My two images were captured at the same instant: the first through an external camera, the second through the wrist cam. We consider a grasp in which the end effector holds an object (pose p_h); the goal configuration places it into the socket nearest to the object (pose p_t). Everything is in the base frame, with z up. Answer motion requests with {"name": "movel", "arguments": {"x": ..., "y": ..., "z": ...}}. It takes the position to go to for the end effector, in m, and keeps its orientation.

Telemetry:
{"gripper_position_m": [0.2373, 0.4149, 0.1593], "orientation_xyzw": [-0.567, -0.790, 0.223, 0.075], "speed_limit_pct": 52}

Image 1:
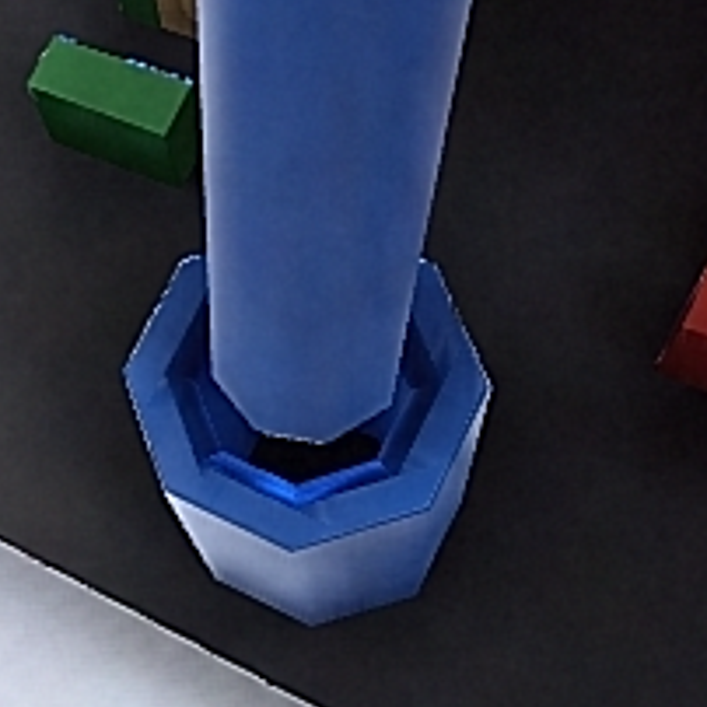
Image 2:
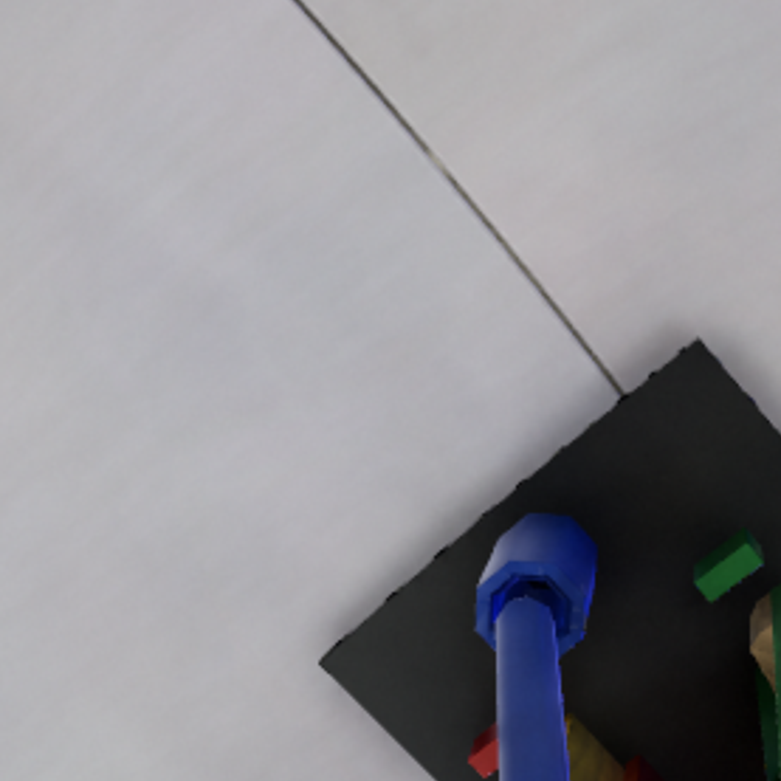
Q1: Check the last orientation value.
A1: [-0.567, -0.790, 0.223, 0.075]
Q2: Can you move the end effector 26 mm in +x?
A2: {"name": "movel", "arguments": {"x": 0.2633, "y": 0.4149, "z": 0.1593}}
